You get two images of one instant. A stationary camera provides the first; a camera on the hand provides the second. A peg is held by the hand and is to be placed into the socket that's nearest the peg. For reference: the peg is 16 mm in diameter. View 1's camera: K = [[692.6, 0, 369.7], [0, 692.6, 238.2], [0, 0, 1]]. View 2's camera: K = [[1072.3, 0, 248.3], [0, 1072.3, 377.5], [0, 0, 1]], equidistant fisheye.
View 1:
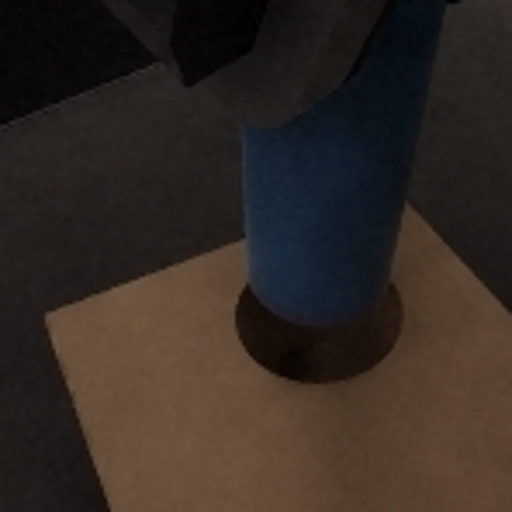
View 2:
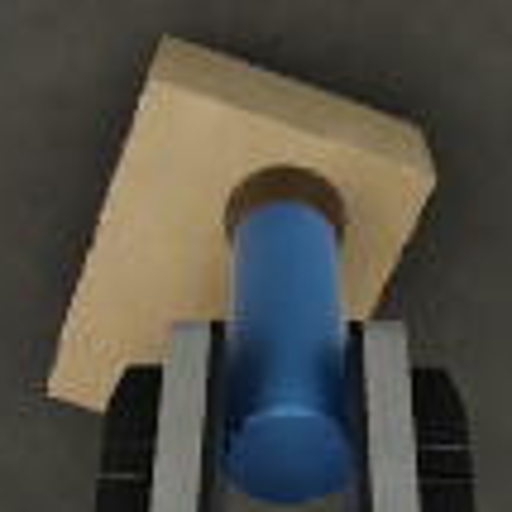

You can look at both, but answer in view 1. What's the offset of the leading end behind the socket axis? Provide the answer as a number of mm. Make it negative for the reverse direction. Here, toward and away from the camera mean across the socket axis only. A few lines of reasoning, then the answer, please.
View 1: leading end at [319, 270], socket at [320, 311]
View 2: leading end at [284, 243], socket at [285, 222]
Let g be the gap along the axis, d the offset away from view 1's camera, and s the offset to the right in view 1
s ≈ 0.0 mm
In view 1 it looks 4.6 mm out along the axis: 0.62 g + 0.78 d = 4.6
In view 2 it looks 3.3 mm out along the axis: 0.43 g - 0.6 d + 0.68 s = 3.3
Solving: g = 7.5 mm, d = -0.1 mm
Answer: -0.1

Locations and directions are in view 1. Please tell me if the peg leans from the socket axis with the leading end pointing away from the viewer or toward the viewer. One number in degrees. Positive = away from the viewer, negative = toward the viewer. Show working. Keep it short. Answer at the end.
Leading end at [319, 270]
20 mm back along its center line: [330, 131]
If it were straight, that would be at [315, 124]
The difference has a component of 6.5 px toward the viewer
At about 6.64 px/mm, that's 6.5 / 6.64 = 1.0 mm
Its rear end leans asin(1.0 / 20) = 3° that way, so its leading end points away from the viewer
Answer: 3

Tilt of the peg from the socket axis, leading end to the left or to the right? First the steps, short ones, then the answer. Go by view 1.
Leading end at [319, 270]
20 mm back along its center line: [330, 131]
If it were straight, that would be at [315, 124]
The difference has a component of 15.5 px to the right
At about 11.0 px/mm, that's 15.5 / 11.0 = 1.4 mm
Its rear end leans asin(1.4 / 20) = 4° that way, so its leading end points to the left
Answer: Left
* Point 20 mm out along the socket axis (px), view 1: [317, 185]
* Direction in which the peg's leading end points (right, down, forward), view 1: [-0.11, 0.66, 0.74]
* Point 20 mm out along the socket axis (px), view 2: [285, 280]
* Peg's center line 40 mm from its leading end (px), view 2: [287, 408]
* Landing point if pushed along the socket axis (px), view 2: [284, 222]
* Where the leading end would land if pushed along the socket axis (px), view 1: [320, 312]
